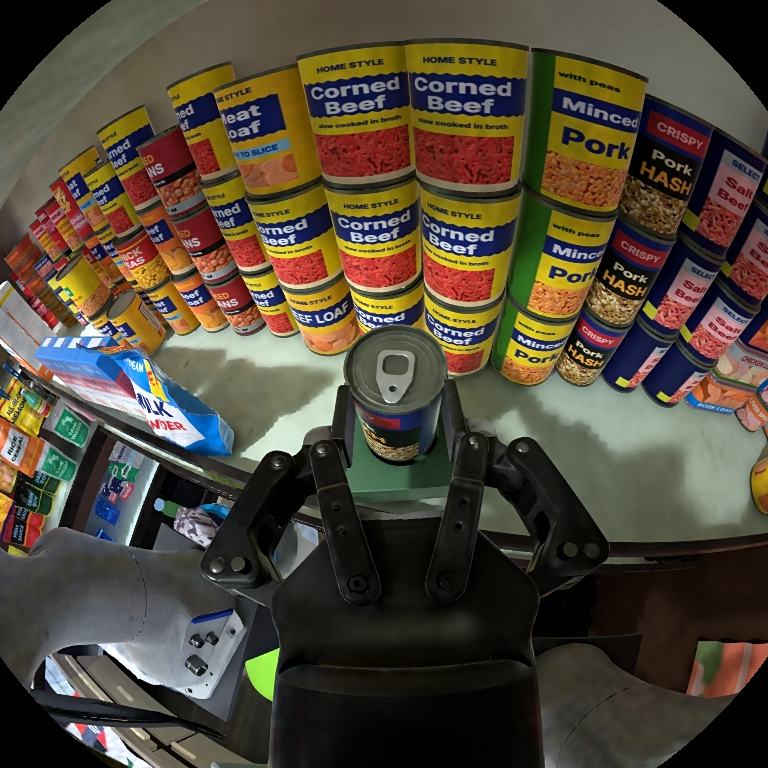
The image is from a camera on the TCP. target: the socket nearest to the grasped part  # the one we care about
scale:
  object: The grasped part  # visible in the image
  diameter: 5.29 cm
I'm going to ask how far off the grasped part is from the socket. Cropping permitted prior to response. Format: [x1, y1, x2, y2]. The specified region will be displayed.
[330, 320, 530, 520]
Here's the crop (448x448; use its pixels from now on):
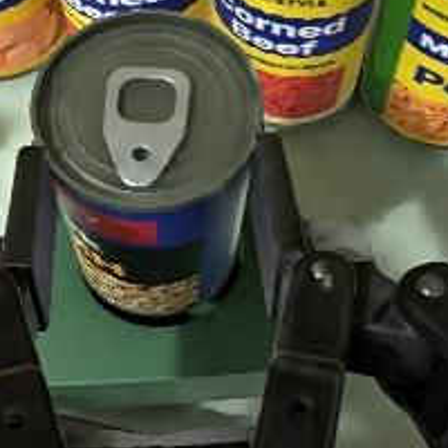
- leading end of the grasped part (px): (156, 237)
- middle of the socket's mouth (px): (160, 247)
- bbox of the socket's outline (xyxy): [77, 174, 244, 327]
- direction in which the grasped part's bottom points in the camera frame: [0.07, 0.49, 0.87]
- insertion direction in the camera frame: [0.13, 0.53, 0.84]
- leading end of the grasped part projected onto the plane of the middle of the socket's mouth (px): (158, 247)
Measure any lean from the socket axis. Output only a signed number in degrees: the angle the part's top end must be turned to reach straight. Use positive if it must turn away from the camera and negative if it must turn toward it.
3.4
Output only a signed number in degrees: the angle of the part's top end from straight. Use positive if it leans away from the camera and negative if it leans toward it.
-3.4
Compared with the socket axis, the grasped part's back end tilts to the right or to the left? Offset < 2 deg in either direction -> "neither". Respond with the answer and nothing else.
right
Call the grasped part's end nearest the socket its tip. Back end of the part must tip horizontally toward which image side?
Left
